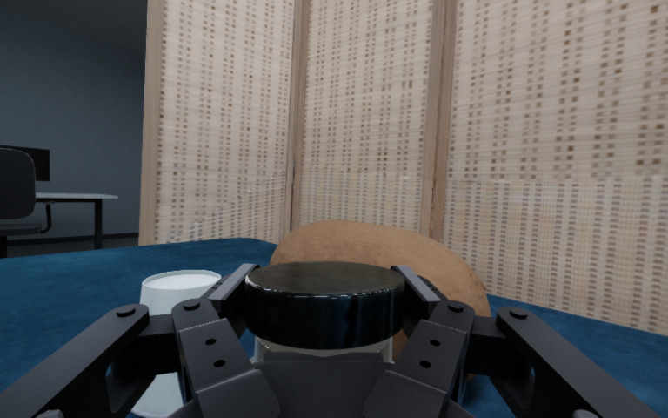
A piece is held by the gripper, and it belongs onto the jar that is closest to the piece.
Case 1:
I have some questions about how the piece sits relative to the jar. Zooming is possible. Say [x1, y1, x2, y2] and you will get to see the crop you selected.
[190, 128, 480, 418]
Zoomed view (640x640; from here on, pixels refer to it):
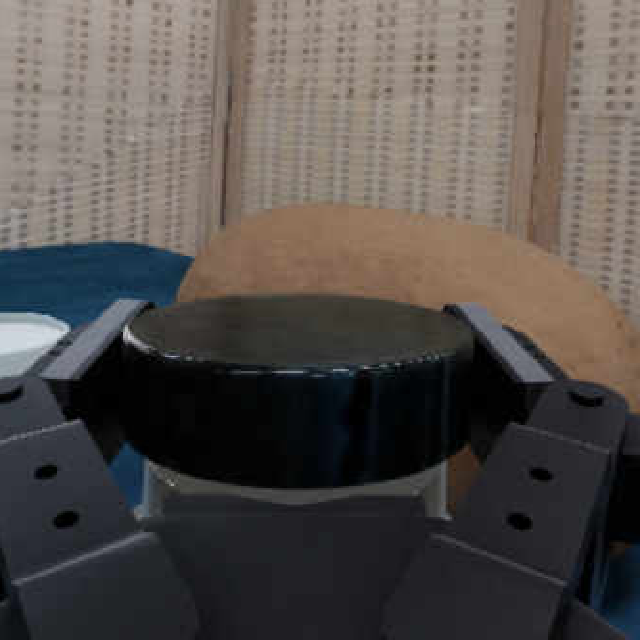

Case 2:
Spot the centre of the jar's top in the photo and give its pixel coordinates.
[297, 436]

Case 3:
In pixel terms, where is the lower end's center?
[297, 413]

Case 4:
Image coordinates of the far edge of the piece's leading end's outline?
[299, 365]

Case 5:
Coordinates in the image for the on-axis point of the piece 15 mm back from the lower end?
[299, 333]

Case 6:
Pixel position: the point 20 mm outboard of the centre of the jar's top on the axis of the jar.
[301, 335]

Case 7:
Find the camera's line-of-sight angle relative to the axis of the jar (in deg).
67 degrees

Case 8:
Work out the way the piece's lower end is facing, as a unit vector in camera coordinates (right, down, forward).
[-0.02, 1.00, 0.01]

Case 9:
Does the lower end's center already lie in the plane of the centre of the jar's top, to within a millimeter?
No

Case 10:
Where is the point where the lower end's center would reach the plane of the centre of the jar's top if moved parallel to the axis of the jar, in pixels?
[296, 444]

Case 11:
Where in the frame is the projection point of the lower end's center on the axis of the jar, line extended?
[298, 406]

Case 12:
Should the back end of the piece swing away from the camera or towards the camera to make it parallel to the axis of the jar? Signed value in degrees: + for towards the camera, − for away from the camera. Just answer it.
3

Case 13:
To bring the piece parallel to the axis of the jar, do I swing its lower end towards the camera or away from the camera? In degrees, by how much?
Away, 3 degrees

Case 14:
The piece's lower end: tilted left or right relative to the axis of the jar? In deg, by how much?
Right, 1 degree

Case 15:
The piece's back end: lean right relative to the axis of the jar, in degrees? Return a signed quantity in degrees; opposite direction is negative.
-1

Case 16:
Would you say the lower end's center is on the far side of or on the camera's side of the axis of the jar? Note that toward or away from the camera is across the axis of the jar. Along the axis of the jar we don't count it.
Camera's side

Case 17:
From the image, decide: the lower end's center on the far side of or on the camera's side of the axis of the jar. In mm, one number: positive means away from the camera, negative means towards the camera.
-3
